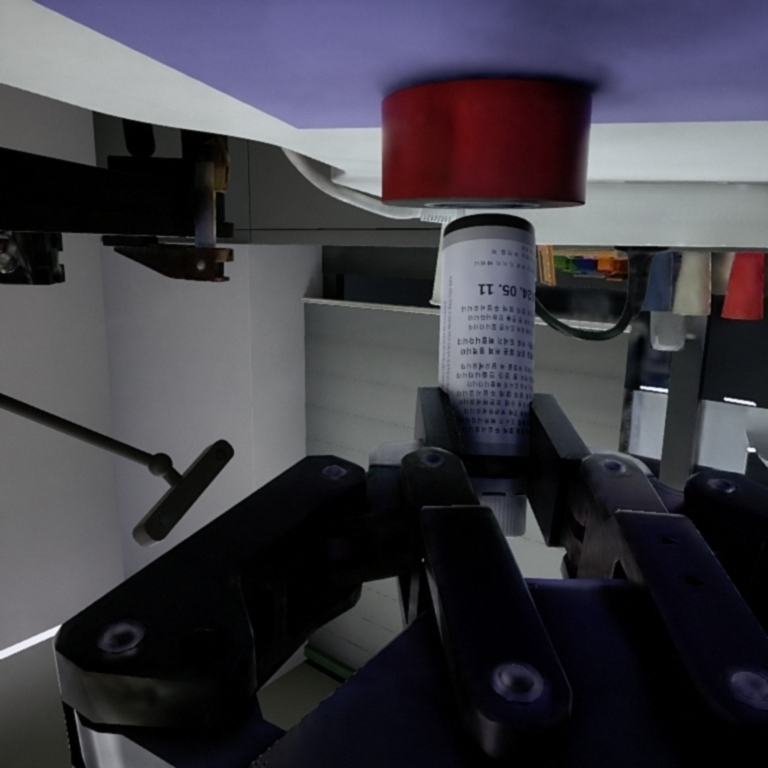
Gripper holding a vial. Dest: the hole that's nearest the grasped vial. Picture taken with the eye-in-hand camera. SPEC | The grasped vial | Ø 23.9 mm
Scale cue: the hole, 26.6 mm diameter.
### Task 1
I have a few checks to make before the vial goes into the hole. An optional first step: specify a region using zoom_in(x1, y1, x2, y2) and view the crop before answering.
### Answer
zoom_in(250, 60, 710, 520)
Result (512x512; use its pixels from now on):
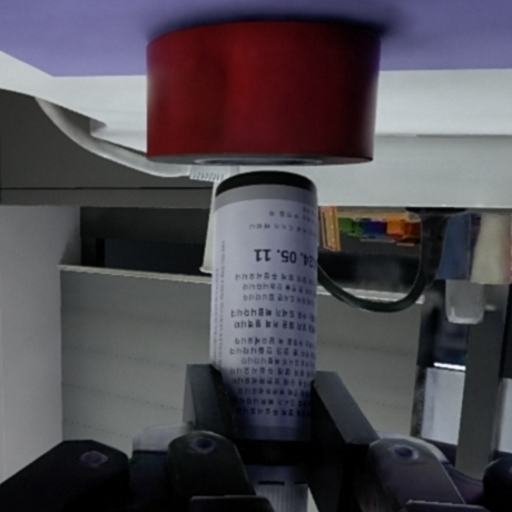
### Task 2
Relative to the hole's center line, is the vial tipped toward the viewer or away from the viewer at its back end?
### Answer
toward
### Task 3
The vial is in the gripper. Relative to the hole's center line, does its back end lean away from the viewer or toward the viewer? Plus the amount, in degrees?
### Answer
19° toward
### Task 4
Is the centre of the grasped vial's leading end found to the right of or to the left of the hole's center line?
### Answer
right
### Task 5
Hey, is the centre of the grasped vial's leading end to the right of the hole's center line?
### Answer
yes
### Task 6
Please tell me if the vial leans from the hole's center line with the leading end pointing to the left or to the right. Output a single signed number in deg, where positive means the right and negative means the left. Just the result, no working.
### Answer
-1
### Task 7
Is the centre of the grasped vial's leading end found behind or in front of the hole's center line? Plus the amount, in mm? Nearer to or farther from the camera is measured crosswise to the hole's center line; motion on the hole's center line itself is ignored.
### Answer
Can't tell exactly from this view: somewhere between 17.0 mm in front and 6.0 mm behind. A closer look or another angle would help.
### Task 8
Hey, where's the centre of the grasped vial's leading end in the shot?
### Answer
(266, 186)
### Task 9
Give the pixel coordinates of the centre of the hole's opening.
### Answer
(257, 162)
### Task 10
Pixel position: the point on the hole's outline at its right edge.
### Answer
(317, 162)
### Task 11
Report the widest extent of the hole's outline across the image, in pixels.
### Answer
116
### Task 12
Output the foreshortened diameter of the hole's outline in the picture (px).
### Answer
6
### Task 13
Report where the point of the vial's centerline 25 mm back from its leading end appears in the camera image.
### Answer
(263, 291)
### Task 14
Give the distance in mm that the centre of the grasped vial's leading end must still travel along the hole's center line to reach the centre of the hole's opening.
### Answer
5.5 mm
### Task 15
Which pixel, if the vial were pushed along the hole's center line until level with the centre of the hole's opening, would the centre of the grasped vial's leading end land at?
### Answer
(267, 162)
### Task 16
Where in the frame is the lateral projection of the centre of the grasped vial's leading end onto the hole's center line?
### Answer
(256, 186)
